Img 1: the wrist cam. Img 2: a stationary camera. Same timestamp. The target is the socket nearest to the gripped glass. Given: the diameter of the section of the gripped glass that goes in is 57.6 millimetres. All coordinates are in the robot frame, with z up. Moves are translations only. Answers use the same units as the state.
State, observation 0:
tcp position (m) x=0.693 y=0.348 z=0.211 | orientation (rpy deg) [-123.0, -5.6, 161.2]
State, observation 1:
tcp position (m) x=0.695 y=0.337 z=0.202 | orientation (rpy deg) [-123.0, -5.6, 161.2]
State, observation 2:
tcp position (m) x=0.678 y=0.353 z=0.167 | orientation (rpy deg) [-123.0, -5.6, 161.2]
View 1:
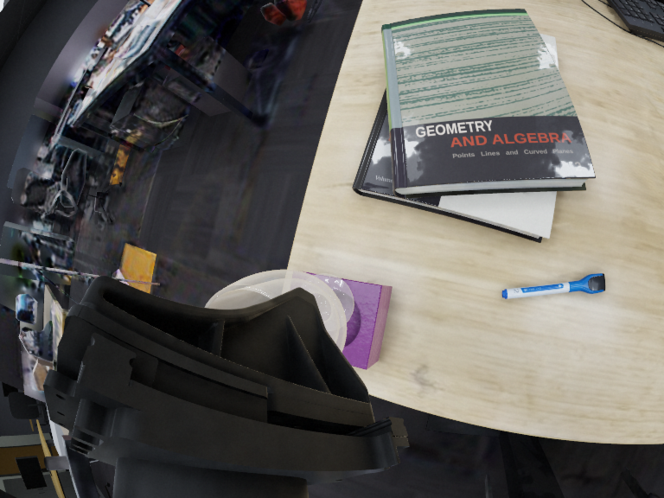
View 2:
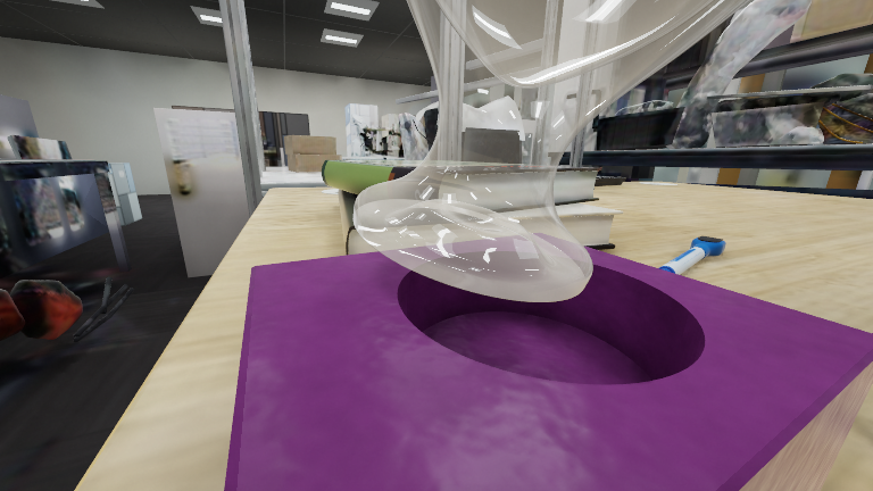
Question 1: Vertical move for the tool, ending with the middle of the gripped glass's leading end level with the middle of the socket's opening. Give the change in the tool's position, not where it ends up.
x=0.000 y=0.000 z=-0.009
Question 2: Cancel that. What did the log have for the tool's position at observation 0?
x=0.693 y=0.348 z=0.211
